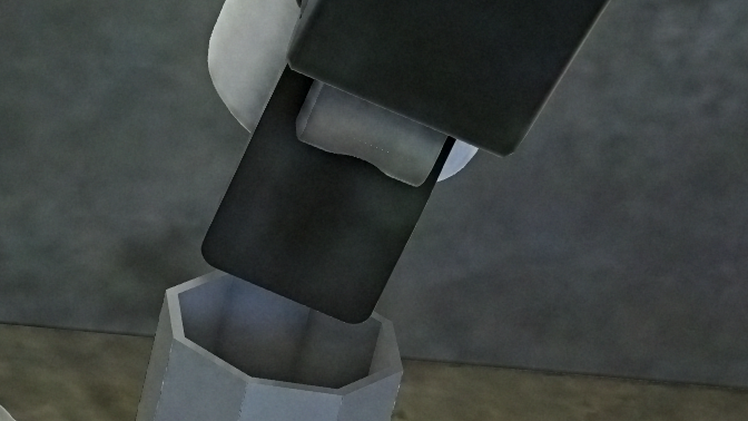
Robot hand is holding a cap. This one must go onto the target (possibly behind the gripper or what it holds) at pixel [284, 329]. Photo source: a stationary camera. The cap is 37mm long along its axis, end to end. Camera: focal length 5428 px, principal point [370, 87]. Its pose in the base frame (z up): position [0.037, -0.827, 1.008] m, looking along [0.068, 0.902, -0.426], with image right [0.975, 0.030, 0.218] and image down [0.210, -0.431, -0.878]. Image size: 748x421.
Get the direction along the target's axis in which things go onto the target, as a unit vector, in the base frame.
[0.00, 0.00, -1.00]
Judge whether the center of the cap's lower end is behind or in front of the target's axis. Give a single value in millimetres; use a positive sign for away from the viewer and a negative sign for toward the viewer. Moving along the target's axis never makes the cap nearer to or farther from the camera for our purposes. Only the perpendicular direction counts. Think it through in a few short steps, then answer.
Lower end at [340, 103], target at [284, 329]
Gap along the axis ≈ 26.8 mm
Pushed straight on, it lands at [292, 298]
Its miss has a component of 31.8 px away from the viewer
Scale that way ≈ 3.89 px/mm
Offset = 31.8 / 3.89 = 8.2 mm
So: 8.2
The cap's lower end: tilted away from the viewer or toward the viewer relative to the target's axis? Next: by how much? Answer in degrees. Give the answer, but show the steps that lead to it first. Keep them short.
If it were straight, the cap would be seen about 65° from end-on
It's seen about 58° from end-on
Its top leans 65 - 58 = 7° toward the viewer, so its lower end points away from the viewer
So: Away, 7°
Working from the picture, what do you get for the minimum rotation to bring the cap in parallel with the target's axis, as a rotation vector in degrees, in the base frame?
[-7, -7, 0]
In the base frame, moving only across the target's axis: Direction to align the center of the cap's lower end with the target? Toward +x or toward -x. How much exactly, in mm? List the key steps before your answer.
Move to the right ≈ 0.0 mm, along [1.00, -0.07, 0.00]
Move away from the viewer ≈ -8.2 mm, along [0.07, 1.00, 0.00]
x: 0.0 × 1.0 + -8.2 × 0.07 = -0.6 mm
So: -x, 0.6 mm
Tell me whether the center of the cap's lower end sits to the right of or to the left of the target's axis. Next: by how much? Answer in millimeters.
0.0 mm
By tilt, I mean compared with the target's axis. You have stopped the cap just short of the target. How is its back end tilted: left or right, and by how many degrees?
Right, 8°
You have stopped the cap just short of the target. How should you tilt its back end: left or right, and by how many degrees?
Left, 8°
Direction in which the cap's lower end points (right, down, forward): [-0.33, 0.78, 0.53]
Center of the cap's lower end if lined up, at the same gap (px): [332, 132]
